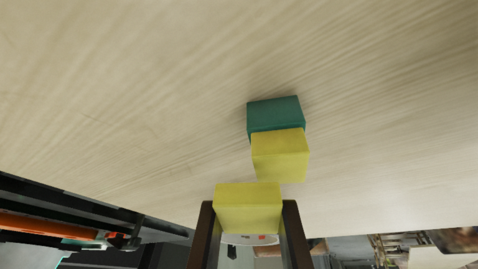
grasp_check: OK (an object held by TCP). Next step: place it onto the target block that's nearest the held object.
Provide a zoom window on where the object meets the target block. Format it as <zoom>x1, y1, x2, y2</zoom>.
<zoom>120, 29, 360, 269</zoom>
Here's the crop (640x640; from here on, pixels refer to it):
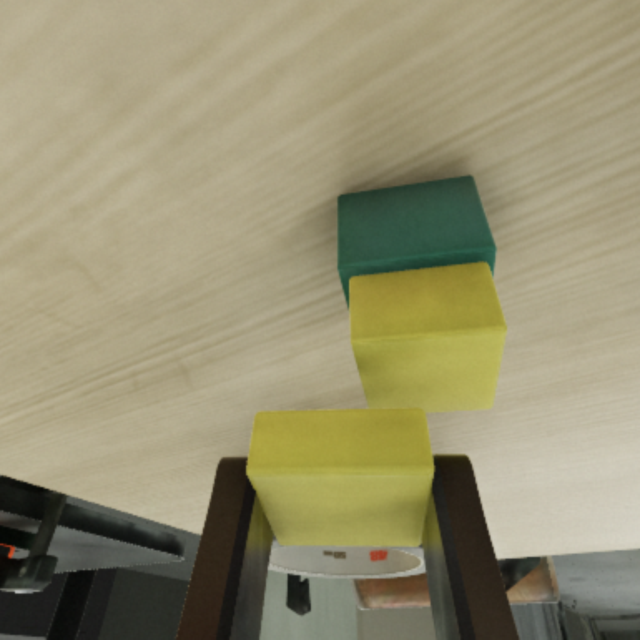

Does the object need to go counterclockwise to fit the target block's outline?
Yes

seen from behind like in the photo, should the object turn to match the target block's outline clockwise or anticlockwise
anticlockwise

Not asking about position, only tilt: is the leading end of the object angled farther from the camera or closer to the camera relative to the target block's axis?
Farther

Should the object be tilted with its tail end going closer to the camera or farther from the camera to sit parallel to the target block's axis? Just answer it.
Farther

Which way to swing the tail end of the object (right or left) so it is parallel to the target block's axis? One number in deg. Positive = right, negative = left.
-1

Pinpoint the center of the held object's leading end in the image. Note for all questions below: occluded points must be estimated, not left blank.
[343, 453]

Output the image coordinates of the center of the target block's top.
[429, 380]

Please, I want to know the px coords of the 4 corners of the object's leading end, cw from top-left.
[253, 408], [425, 404], [415, 489], [282, 490]

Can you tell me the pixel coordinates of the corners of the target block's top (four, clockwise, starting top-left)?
[348, 343], [510, 329], [494, 410], [369, 418]

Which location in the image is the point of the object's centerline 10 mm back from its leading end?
[344, 509]

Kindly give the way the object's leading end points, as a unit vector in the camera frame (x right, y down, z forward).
[0.03, -0.68, 0.73]

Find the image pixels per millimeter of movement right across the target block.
5.0

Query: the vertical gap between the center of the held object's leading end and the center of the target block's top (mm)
14.7 mm

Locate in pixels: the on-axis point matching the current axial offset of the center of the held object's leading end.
[439, 452]
